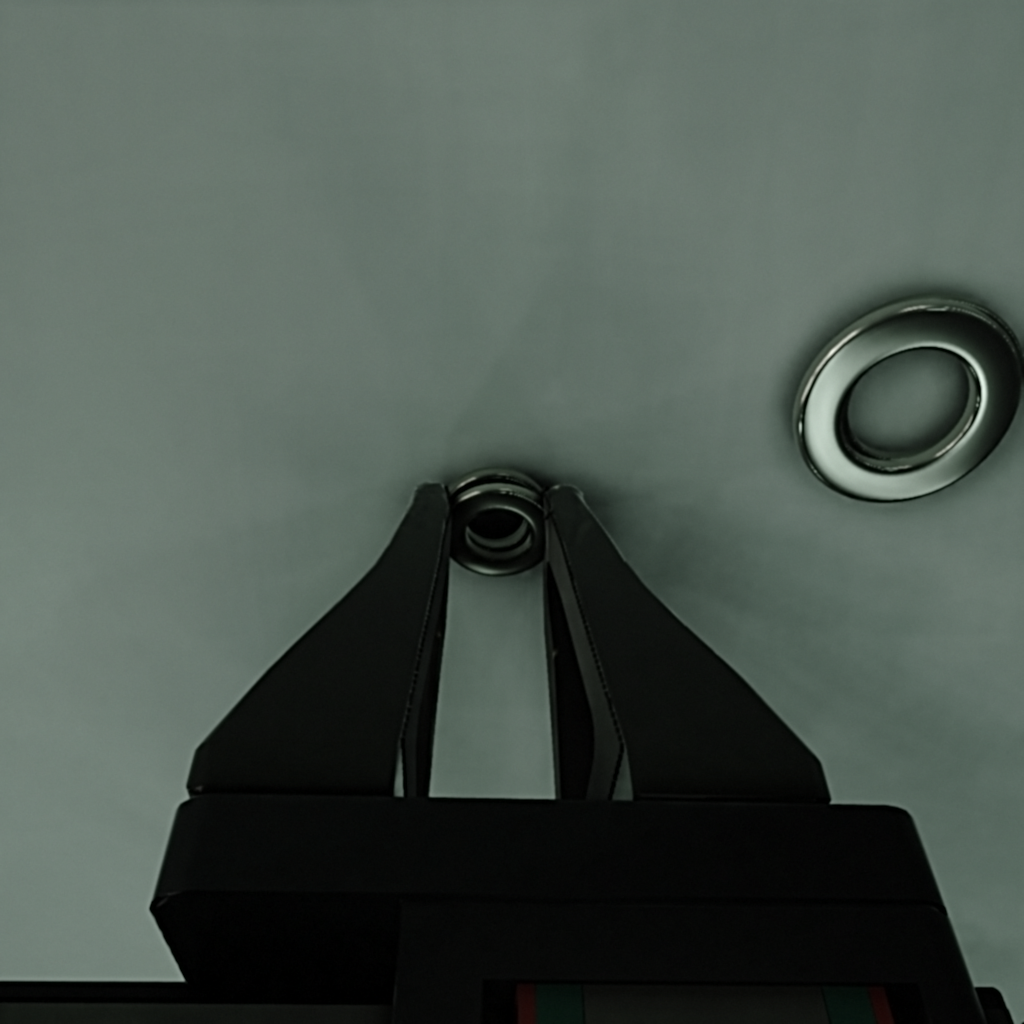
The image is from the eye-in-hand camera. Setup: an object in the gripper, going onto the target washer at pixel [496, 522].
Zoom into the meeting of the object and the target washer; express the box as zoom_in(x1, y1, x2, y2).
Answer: zoom_in(430, 430, 640, 640)
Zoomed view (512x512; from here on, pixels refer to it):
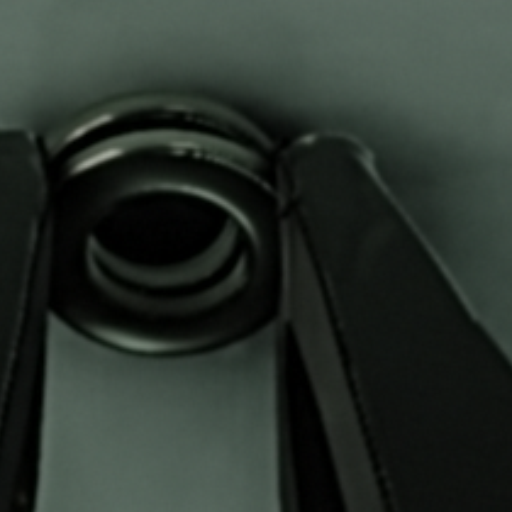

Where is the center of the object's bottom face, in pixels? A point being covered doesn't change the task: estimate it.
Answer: (166, 239)

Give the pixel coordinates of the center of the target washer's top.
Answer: (161, 226)

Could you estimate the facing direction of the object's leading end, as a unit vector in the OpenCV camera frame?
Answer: [-0.01, -0.64, 0.77]

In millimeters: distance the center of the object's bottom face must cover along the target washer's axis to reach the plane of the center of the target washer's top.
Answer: 4.4 mm

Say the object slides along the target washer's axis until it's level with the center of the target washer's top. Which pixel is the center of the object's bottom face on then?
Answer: (166, 204)

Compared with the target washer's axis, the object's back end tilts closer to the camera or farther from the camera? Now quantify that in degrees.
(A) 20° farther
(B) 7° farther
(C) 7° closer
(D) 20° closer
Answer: B

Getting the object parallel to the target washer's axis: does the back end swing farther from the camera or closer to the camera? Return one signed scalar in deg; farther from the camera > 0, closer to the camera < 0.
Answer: -7

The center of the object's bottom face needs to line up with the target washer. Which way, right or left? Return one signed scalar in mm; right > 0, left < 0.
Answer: -0.4

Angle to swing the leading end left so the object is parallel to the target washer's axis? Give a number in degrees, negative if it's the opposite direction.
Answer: 0

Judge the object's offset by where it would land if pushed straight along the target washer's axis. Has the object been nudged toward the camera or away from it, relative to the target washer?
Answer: Toward it
